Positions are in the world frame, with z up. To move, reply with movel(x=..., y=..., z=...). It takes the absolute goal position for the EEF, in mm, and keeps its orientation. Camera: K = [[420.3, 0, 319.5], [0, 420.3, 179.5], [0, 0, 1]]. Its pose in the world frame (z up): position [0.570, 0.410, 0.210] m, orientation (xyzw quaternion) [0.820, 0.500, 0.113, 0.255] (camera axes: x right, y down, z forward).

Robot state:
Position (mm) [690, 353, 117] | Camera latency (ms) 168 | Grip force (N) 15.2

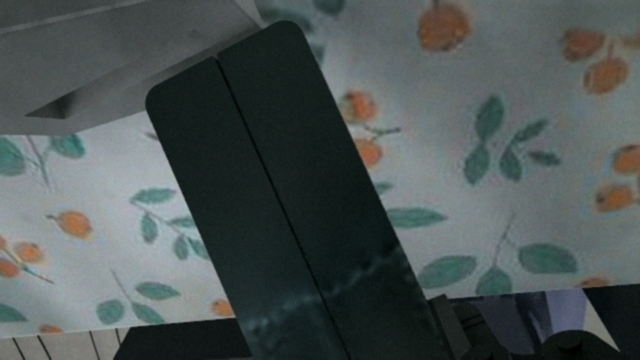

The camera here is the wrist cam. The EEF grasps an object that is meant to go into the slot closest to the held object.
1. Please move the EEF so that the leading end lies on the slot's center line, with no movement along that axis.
movel(x=682, y=324, z=133)
